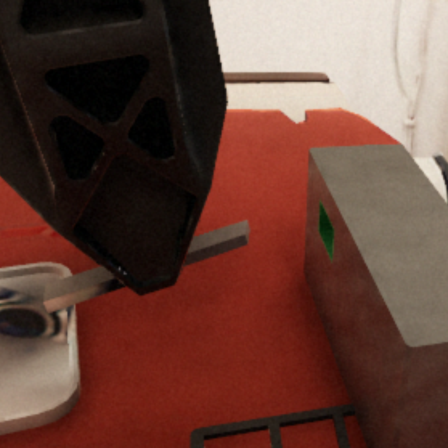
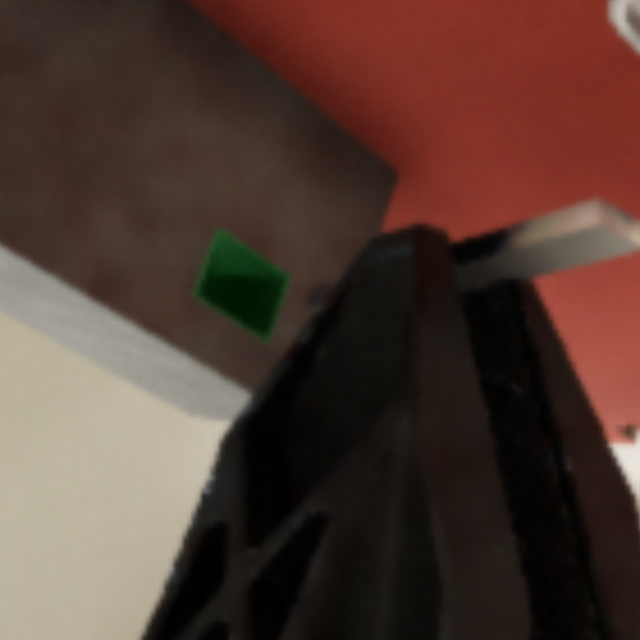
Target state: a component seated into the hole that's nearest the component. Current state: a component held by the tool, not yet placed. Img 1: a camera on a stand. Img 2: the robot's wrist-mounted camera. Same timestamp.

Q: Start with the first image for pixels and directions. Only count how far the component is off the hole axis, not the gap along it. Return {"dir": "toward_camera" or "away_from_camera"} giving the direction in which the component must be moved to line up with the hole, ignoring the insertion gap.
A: {"dir": "away_from_camera"}
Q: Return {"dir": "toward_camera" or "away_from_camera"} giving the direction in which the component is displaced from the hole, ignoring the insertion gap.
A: {"dir": "toward_camera"}
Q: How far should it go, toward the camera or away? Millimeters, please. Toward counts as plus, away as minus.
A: -3.9 mm
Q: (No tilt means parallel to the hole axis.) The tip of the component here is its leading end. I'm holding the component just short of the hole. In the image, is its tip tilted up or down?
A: Up
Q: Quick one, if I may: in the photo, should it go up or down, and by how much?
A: Down, 1.2 mm
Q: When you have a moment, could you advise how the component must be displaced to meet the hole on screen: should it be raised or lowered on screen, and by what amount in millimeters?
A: Lowered, 1.2 mm
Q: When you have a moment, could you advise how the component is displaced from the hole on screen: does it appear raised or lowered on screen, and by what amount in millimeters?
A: Raised, 1.2 mm
